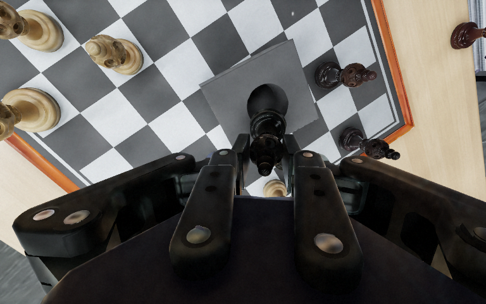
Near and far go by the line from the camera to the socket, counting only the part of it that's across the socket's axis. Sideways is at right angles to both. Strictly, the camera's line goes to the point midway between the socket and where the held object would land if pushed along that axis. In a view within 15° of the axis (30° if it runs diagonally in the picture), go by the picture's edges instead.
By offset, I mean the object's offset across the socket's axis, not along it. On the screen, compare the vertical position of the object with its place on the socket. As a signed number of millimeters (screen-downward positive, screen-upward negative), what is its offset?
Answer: +13.5 mm
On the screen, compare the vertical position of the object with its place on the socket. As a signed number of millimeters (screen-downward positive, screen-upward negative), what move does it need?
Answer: -13.5 mm
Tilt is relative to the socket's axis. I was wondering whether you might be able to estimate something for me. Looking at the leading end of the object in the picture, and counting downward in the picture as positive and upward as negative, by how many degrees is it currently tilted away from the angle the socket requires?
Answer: -16°
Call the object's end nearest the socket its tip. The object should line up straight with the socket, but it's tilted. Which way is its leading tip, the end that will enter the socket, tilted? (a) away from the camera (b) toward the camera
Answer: a
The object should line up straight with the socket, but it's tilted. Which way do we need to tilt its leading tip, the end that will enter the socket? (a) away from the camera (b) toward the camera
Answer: b
